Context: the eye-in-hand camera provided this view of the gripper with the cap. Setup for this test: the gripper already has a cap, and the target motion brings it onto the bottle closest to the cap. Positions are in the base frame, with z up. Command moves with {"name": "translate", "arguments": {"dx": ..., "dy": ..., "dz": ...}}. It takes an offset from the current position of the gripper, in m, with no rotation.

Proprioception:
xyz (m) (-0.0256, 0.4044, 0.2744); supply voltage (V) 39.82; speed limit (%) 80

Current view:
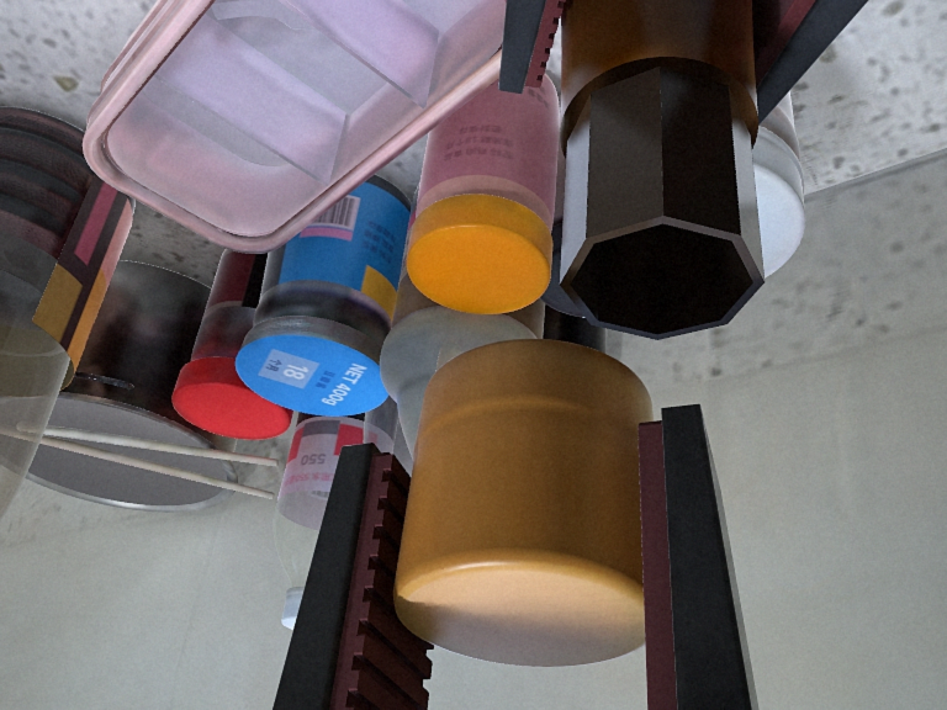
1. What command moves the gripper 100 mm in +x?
{"name": "translate", "arguments": {"dx": 0.1000, "dy": 0.0000, "dz": 0.0000}}
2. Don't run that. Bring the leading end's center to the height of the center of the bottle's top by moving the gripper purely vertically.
{"name": "translate", "arguments": {"dx": 0.0000, "dy": 0.0000, "dz": -0.0149}}
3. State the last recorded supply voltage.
39.82 V
